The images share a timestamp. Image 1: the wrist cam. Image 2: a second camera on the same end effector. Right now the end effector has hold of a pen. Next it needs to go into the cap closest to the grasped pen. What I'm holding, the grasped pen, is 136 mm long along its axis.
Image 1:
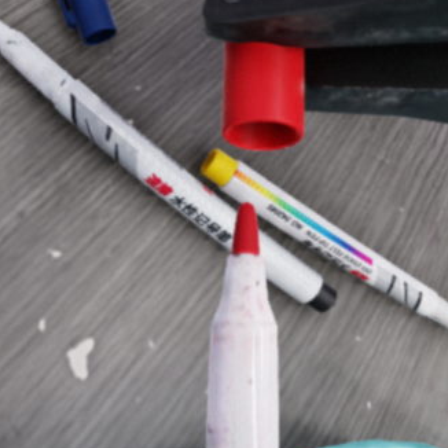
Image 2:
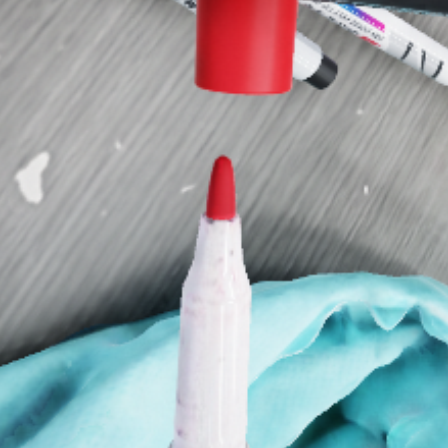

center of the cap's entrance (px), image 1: (262, 136)
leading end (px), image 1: (246, 202)
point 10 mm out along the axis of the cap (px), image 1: (261, 210)
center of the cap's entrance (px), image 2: (243, 87)
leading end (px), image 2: (223, 156)
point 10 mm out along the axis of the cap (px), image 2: (238, 175)
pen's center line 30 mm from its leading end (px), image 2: (211, 402)
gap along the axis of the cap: 8 mm
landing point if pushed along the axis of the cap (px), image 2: (226, 84)
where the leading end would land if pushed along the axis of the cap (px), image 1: (248, 142)

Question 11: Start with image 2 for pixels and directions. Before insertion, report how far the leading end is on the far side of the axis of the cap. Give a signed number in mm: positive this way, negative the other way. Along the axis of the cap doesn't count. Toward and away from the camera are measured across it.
2

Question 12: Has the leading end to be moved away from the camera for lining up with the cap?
no
